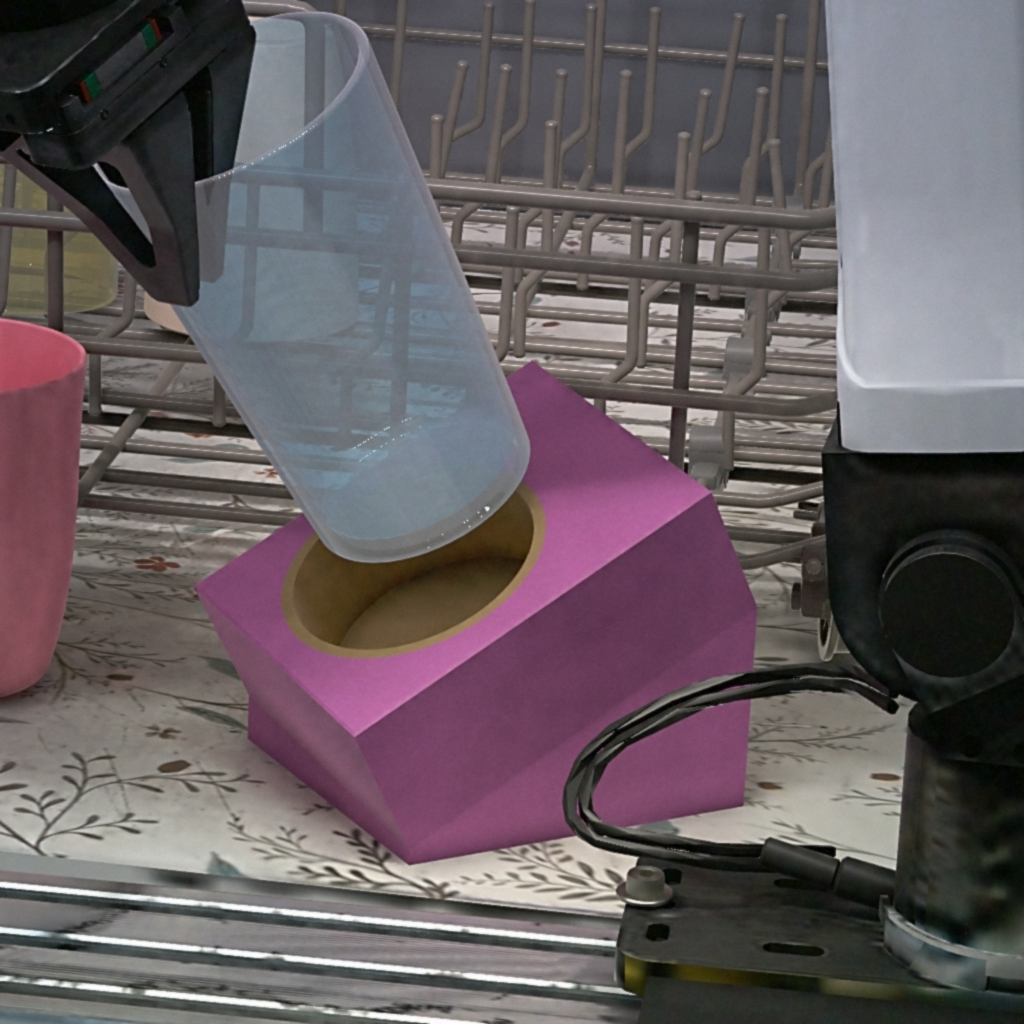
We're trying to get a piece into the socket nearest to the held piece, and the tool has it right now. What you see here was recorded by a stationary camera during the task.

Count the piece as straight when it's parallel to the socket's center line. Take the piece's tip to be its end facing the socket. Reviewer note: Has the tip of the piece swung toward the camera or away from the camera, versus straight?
The tip has swung 4° toward the camera.
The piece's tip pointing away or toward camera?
toward
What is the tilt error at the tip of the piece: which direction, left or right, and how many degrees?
Right, 2°
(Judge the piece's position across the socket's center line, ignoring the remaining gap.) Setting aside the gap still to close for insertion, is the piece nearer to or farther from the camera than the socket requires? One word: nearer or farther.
farther
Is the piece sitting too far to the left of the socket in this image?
No
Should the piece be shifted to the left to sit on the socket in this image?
Yes
